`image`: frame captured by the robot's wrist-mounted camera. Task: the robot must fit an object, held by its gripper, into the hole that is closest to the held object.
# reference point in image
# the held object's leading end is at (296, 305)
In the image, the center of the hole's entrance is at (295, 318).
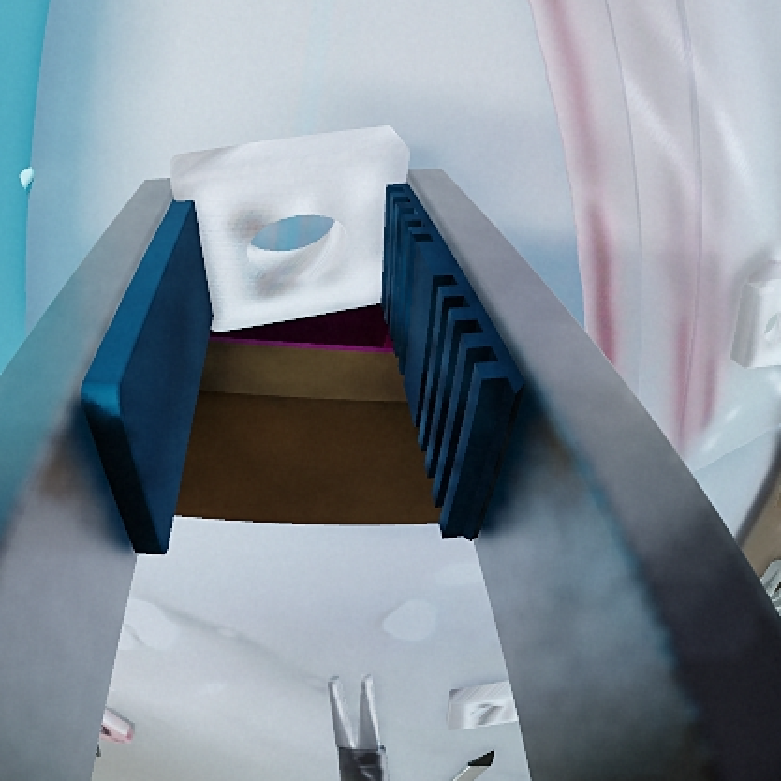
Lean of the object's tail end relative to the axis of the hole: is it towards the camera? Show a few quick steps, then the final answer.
If it were straight, the object would be seen about 53° from end-on
It's seen about 46° from end-on
Its tail end leans 53 - 46 = 7° towards the camera, so its leading end points away from the camera
So: yes
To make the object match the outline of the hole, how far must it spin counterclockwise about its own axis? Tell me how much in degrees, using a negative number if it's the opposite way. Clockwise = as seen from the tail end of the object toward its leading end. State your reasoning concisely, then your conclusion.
Across its leading end, its midline runs from (208, 320) to (381, 290)
Matched to the hole, that would run from (208, 308) to (385, 301)
So it's rolled about 11° counterclockwise
So: -11
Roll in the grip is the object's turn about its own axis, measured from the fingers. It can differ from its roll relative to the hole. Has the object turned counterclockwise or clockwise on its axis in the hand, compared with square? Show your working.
Across its leading end, its midline runs from (208, 320) to (381, 290)
Square in the fingers, that would run from (208, 308) to (385, 301)
So it's rolled about 11° counterclockwise
So: counterclockwise
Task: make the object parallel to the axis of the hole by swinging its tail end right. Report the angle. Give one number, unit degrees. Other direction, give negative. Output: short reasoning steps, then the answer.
Leading end at (296, 305)
20 mm back along its center line: (292, 206)
If it were straight, that would be at (311, 198)
The difference has a component of 17.5 px left
At about 6.8 px/mm, that's 17.5 / 6.8 = 2.6 mm
Its tail end leans asin(2.6 / 20) = 7° that way, so its leading end points right
So: 7
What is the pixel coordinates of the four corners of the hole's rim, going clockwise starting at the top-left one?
(190, 288), (395, 302), (408, 348), (181, 333)
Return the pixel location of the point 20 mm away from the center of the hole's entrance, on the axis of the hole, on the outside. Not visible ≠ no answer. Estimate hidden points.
(310, 215)
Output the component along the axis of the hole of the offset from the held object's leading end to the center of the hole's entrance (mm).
3.0 mm
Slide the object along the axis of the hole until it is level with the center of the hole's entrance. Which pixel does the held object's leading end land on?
(295, 319)
